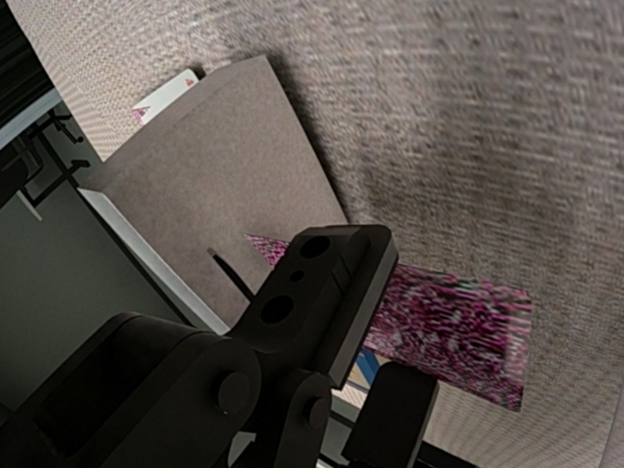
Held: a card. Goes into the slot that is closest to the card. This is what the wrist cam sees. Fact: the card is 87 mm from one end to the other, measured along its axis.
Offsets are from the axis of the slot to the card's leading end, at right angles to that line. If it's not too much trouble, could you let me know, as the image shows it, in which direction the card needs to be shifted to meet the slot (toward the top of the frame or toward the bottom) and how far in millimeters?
Toward the bottom of the frame, 10.1 mm

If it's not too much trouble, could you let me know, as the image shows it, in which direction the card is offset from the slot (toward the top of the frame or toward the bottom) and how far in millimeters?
Toward the top of the frame, 10.1 mm

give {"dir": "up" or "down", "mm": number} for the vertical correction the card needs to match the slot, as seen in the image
{"dir": "down", "mm": 10.1}

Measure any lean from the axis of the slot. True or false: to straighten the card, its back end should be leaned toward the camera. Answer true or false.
false

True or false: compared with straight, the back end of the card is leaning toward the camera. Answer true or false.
true
